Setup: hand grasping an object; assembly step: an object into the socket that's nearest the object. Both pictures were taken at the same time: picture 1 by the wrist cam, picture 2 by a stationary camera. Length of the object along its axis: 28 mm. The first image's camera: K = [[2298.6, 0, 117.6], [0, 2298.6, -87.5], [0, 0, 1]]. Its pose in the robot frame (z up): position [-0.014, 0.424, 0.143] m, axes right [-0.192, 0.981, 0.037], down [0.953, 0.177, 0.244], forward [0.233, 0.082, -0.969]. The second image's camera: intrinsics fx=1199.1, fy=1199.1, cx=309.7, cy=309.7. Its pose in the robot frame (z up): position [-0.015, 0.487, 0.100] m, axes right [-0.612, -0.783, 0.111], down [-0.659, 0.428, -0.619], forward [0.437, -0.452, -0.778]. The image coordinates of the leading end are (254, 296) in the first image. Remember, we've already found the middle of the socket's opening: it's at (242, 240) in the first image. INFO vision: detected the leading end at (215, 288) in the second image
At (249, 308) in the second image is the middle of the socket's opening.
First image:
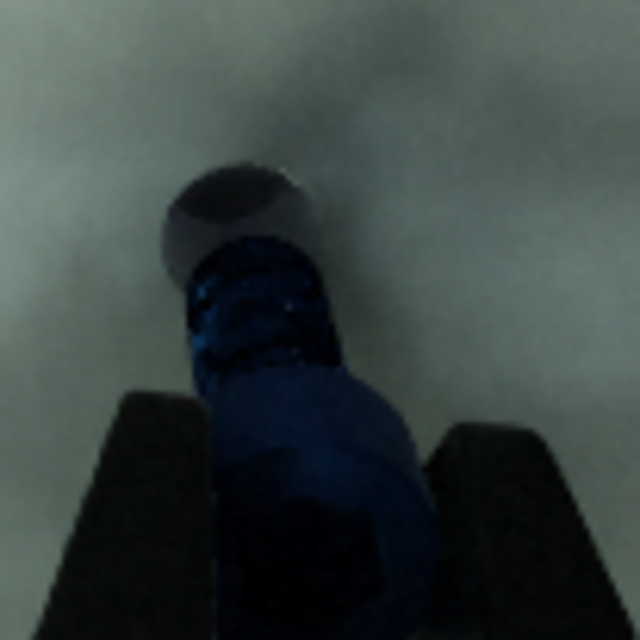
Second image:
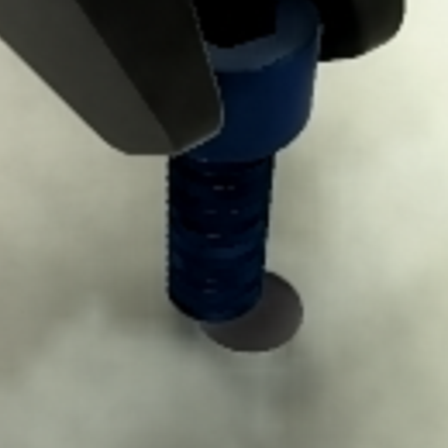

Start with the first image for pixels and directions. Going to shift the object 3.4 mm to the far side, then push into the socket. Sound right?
Not yet. That move goes the wrong way. Move the object 3.4 mm to the near side. Then push it straight in.
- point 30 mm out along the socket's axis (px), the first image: (302, 496)
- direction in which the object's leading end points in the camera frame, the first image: [-0.03, -0.28, 0.96]
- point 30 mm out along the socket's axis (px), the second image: (282, 23)
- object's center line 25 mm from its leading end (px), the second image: (226, 52)
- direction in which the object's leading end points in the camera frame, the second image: [-0.09, 0.64, 0.76]
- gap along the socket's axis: 0.2 mm
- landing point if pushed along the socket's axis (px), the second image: (214, 290)
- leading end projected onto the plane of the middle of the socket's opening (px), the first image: (253, 294)

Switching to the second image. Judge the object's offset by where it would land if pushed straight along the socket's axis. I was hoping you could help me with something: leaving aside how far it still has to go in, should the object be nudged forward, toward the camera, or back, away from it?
forward

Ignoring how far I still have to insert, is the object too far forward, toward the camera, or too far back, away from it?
It's too far back.
